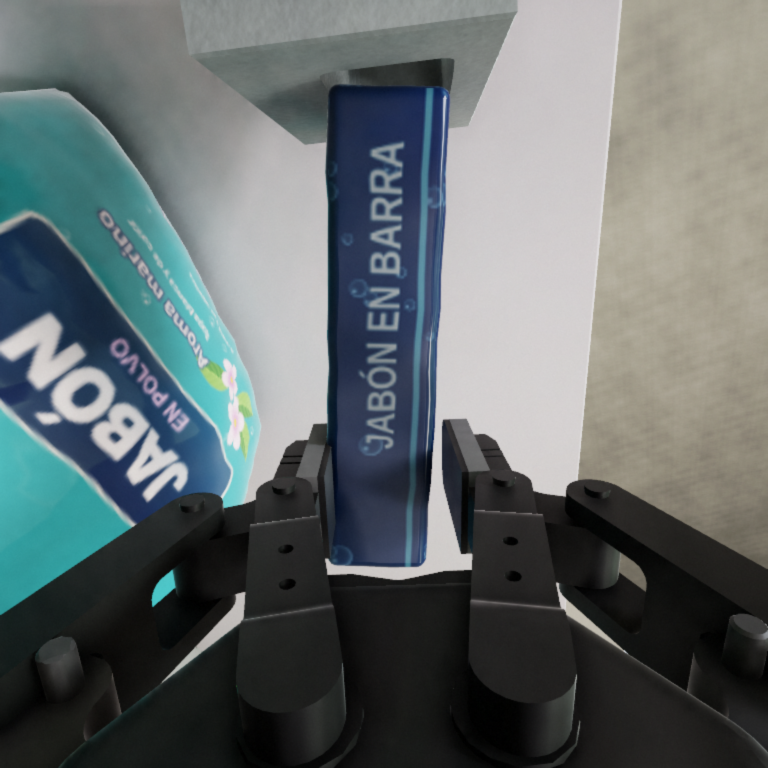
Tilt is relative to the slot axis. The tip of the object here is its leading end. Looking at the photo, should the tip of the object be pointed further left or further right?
It should be pointed further left.
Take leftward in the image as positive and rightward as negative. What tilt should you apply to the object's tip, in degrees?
7°
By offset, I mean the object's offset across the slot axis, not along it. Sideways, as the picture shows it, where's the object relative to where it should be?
Too far left
